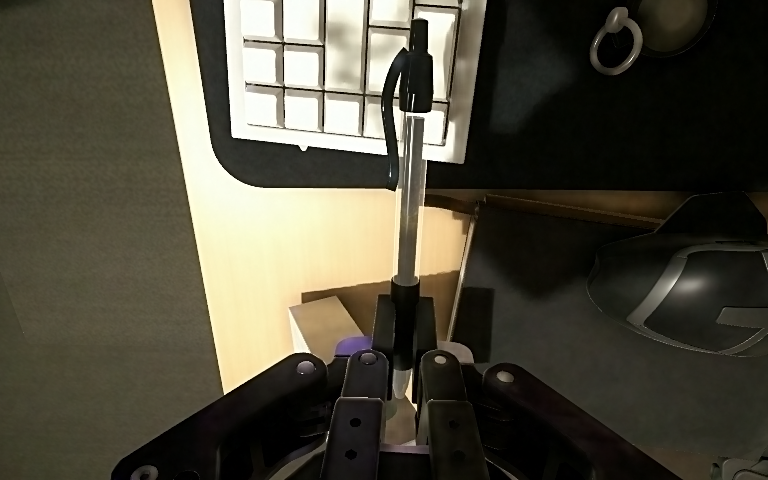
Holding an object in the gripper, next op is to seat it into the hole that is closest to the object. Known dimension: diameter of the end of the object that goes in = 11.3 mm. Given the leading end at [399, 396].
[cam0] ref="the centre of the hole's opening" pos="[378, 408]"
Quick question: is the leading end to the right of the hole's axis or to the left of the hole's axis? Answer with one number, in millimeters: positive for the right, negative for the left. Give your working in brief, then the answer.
Leading end at [399, 396], hole at [378, 408]
Gap along the axis ≈ 8.7 mm
Pushed straight in, it lands at [400, 412]
Its miss has a component of 21.6 px to the right
Scale that way ≈ 2.34 px/mm
Offset = 21.6 / 2.34 = 9.2 mm
=> 9.2

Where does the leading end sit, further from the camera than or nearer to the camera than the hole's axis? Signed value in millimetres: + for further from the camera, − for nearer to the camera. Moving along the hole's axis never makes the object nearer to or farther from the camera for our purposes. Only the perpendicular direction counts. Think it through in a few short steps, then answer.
Leading end at [399, 396], hole at [378, 408]
Gap along the axis ≈ 8.7 mm
Pushed straight in, it lands at [400, 412]
Its miss has a component of 4.9 px nearer to the camera
Scale that way ≈ 1.7 px/mm
Offset = 4.9 / 1.7 = 2.9 mm
=> -2.9
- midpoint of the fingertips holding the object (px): [403, 316]
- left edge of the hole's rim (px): [359, 409]
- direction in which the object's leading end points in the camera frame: [-0.03, 0.92, 0.39]
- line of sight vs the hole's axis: 47°
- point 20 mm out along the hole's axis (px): [376, 370]
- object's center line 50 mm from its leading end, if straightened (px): [396, 291]
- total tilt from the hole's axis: 4°
